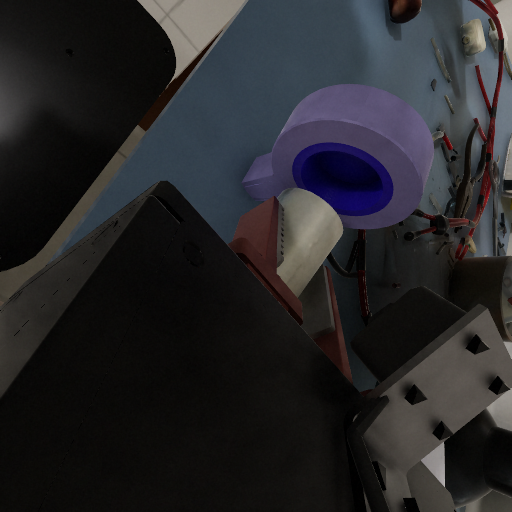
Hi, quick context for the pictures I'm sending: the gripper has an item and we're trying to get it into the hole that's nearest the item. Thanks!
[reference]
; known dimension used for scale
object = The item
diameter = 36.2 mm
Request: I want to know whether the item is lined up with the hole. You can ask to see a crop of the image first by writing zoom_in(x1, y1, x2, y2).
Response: zoom_in(250, 90, 450, 290)
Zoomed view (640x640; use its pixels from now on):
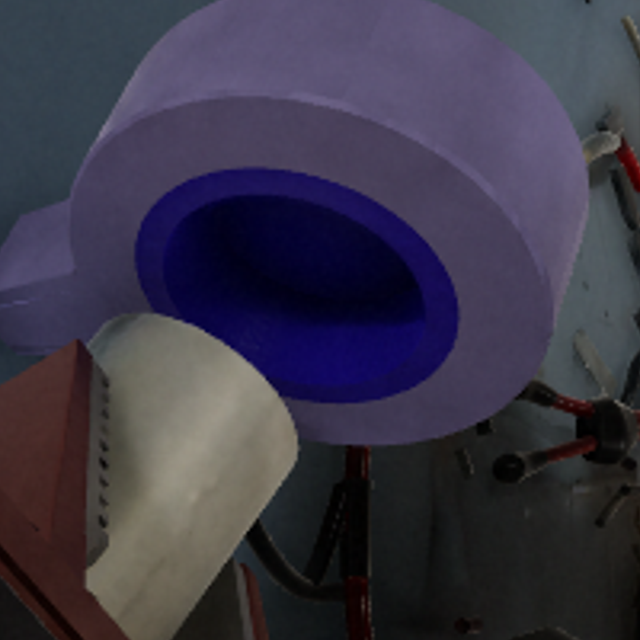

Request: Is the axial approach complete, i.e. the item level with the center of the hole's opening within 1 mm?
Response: No
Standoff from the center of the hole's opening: 9 mm
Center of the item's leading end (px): (194, 399)
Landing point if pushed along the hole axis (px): (215, 354)

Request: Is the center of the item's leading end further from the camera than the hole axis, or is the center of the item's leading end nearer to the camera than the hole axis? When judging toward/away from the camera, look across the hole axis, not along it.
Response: Further

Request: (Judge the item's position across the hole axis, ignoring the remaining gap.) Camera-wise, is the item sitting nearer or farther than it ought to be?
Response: farther
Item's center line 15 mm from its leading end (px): (140, 470)

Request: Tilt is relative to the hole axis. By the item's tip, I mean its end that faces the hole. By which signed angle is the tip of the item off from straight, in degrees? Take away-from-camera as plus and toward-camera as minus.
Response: -3°
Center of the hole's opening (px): (287, 298)

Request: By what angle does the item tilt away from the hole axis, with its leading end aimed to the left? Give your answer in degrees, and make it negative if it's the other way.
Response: -11

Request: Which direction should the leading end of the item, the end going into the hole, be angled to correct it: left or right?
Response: left
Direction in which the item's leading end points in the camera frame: [0.59, -0.74, 0.32]
